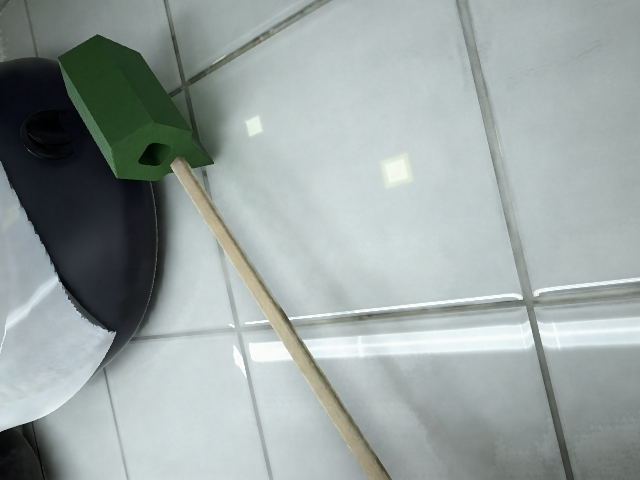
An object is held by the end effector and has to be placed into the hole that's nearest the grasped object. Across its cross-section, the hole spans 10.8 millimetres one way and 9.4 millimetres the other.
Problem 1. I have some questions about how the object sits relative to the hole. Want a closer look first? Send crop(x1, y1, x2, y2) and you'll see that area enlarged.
crop(110, 120, 230, 240)
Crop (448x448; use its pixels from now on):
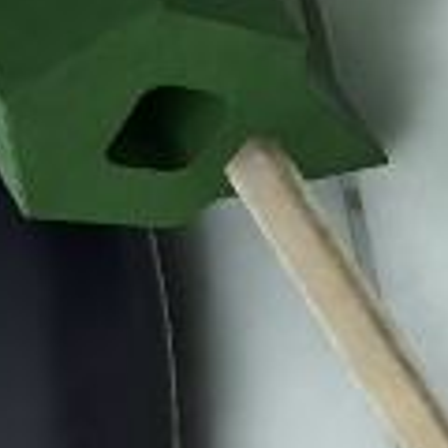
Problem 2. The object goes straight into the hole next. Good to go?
No. Turn the object 6° anticlockwise, as seen from its tail end. Shift the object 5.3 mm to the left and 3.4 mm toward the viewer. Then guide it straight in.
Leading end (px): (252, 157)
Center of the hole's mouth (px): (169, 129)
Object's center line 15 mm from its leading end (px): (327, 273)
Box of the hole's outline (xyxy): [96, 80, 238, 174]
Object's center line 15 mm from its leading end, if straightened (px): (327, 273)
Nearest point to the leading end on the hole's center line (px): (190, 163)
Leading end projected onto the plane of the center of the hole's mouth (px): (231, 124)
